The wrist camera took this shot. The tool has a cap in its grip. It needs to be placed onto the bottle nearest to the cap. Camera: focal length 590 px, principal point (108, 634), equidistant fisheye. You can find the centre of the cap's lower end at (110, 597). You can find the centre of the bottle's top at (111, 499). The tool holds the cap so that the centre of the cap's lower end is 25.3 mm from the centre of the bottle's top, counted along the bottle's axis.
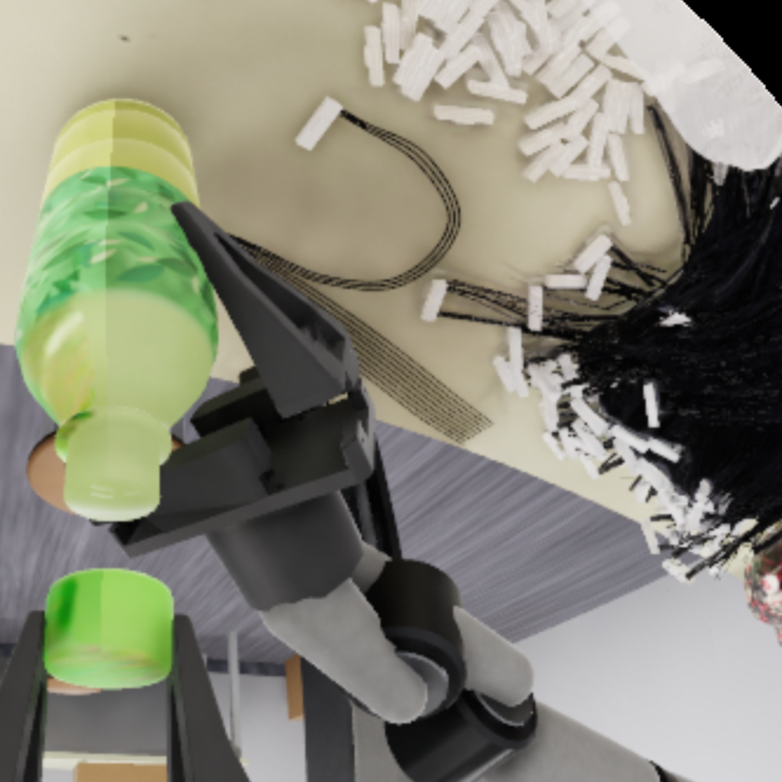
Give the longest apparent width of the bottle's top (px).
96 px
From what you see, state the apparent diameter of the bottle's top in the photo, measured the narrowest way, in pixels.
49 px
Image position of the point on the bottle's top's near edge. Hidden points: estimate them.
(112, 472)
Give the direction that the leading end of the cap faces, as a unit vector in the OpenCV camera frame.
[0.03, -0.93, 0.37]
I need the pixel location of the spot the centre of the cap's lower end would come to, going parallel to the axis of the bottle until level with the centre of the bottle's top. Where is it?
(111, 506)
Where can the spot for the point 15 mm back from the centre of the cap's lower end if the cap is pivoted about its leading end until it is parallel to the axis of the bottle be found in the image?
(109, 657)
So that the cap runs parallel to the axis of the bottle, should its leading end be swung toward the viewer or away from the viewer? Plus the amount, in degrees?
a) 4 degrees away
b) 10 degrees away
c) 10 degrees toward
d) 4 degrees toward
d
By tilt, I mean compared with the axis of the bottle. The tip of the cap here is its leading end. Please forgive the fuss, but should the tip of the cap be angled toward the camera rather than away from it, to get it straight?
Yes
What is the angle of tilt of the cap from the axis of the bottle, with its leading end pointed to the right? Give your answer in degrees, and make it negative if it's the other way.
1
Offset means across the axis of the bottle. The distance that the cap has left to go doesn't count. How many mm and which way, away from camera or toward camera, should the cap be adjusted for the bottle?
3.3 mm toward the camera.
